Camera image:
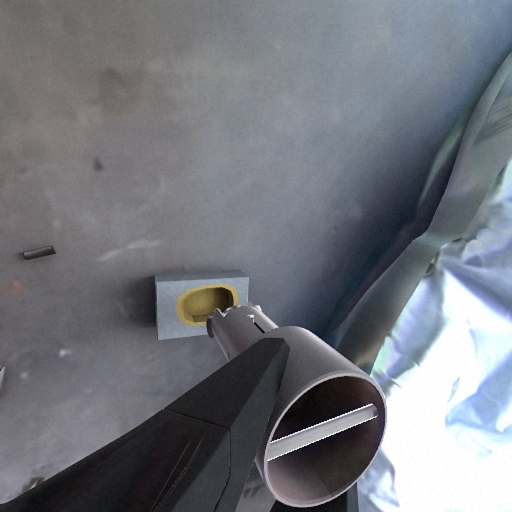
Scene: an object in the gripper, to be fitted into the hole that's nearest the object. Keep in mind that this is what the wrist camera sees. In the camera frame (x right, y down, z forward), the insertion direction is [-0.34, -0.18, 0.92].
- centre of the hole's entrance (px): (208, 304)
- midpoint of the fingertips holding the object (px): (304, 380)
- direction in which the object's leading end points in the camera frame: [-0.36, -0.17, 0.92]
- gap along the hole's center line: 2.86 cm
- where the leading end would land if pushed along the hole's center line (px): (222, 303)
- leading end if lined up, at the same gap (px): (217, 321)
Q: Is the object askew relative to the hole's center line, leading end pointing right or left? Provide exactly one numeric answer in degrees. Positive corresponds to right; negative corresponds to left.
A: -1
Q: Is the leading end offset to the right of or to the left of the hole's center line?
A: right
